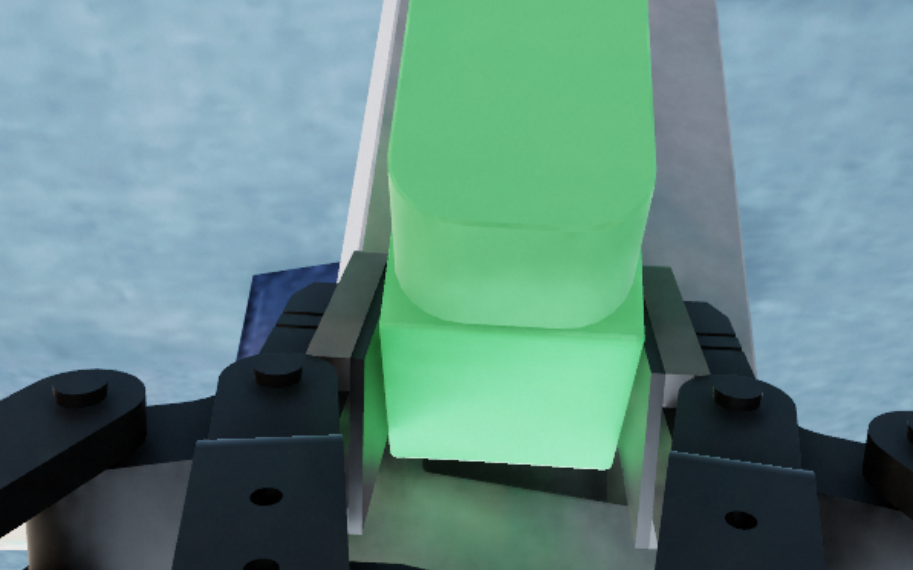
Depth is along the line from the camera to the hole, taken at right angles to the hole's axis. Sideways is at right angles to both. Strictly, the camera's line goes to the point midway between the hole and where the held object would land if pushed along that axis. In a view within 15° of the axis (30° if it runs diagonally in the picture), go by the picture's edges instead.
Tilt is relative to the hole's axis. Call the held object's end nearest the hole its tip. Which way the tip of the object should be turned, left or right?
It should be turned to the left.
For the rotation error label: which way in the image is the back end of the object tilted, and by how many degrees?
Left, 13°
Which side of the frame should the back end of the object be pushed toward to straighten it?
Right
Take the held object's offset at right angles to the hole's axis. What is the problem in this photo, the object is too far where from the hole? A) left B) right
A
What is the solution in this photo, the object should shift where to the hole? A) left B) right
B
